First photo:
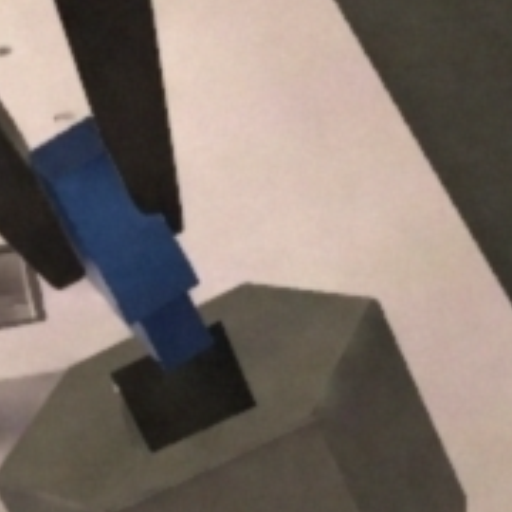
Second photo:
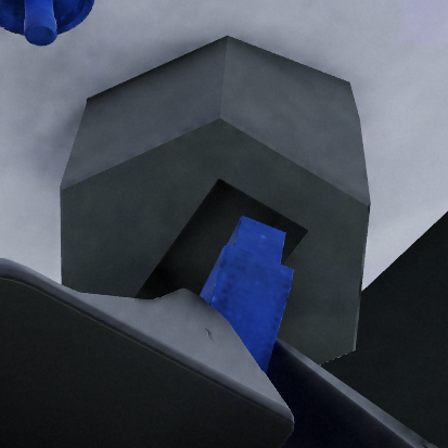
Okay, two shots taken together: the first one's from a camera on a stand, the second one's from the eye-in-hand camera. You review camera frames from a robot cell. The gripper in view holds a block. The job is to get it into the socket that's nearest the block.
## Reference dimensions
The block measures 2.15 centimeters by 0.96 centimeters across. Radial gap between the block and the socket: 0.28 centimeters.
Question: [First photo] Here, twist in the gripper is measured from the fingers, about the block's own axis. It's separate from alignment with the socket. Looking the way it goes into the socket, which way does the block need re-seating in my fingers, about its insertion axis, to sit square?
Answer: Clockwise
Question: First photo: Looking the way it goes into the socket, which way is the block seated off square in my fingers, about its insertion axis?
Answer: Counterclockwise
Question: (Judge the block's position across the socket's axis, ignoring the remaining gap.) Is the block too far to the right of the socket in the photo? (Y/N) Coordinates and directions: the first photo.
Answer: Y
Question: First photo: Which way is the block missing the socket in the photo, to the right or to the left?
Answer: It's missing it to the right.
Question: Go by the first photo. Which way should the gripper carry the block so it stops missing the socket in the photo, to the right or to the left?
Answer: It should carry it to the left.
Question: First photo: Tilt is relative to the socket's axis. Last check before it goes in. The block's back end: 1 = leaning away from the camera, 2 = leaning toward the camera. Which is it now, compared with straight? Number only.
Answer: 2
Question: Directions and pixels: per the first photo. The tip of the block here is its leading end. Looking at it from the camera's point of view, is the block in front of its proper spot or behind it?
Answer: behind
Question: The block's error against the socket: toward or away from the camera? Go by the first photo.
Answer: Away
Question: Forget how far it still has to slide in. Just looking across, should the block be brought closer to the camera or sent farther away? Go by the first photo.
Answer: closer
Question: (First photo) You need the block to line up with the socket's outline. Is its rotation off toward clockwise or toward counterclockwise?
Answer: It's off toward counterclockwise.
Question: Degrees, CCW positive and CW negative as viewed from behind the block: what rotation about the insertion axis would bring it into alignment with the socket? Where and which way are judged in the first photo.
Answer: -10°
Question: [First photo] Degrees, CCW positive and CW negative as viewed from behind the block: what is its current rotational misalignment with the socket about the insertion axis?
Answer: 10°
